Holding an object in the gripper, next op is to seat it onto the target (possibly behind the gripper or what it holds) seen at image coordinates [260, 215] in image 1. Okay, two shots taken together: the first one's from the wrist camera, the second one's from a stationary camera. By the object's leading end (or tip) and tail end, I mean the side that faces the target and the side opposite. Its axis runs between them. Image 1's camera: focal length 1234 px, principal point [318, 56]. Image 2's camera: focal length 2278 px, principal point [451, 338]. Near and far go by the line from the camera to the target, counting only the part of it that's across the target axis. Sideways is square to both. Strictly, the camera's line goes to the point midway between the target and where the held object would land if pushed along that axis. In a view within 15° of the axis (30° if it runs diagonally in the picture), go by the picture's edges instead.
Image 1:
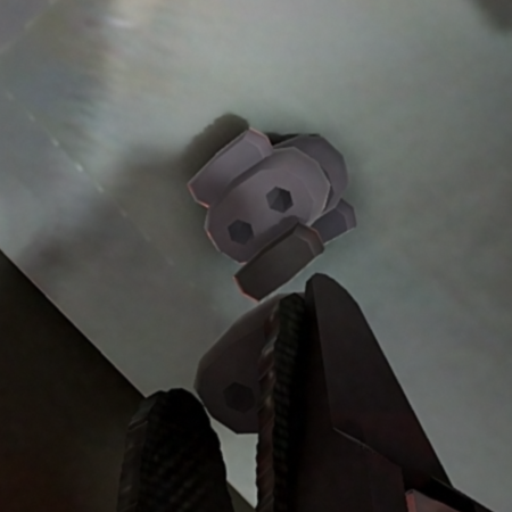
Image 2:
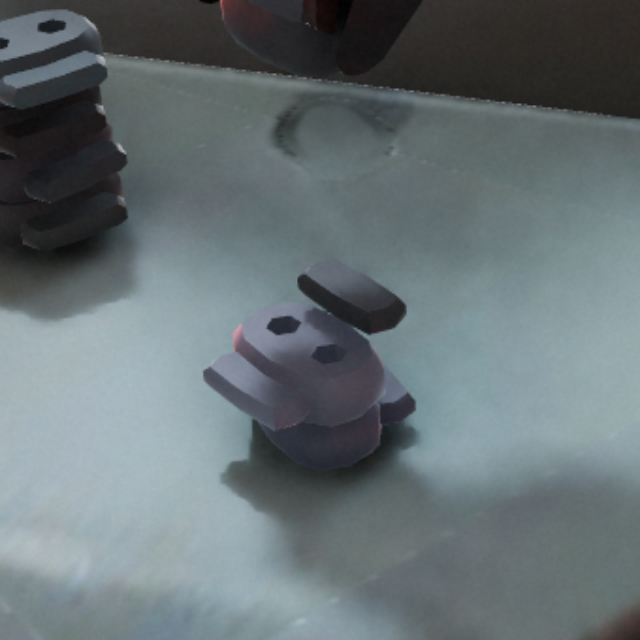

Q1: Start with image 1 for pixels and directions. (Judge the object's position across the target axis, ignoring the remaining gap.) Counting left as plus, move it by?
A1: 11.8 mm

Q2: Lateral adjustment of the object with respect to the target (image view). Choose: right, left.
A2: Left

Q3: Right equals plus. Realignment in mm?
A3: -11.8 mm
